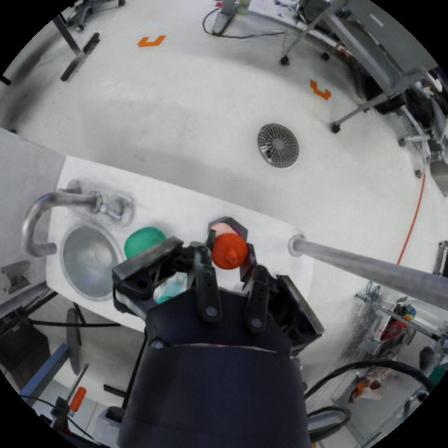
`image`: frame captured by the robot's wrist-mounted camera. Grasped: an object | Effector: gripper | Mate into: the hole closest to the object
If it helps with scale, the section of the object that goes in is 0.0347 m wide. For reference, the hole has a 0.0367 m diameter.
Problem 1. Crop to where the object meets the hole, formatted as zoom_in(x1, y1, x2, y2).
zoom_in(170, 190, 270, 290)
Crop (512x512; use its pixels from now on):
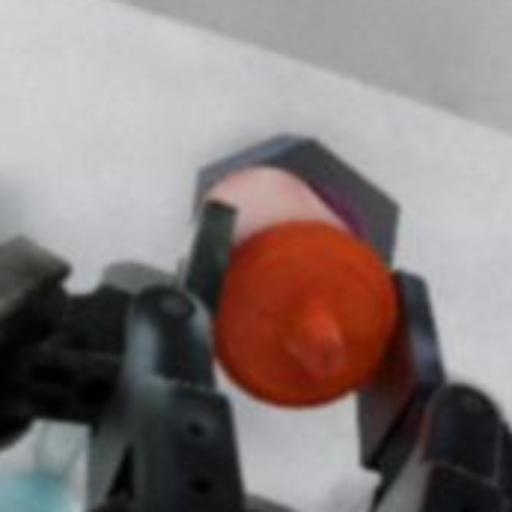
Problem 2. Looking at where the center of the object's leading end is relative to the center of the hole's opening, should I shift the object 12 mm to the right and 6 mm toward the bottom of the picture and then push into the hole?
No. Swing the object's rear end 4° toward the top of the picture, pivoting on its leading end. Then make that move, and guide it straight in.
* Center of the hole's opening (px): [299, 251]
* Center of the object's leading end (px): [259, 231]
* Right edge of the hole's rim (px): [364, 249]
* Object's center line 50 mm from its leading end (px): [280, 273]
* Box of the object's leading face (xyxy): [194, 166, 323, 294]
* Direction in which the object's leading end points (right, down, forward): [-0.11, -0.12, 0.99]
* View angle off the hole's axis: 12°
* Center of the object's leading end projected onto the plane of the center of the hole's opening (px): [257, 229]
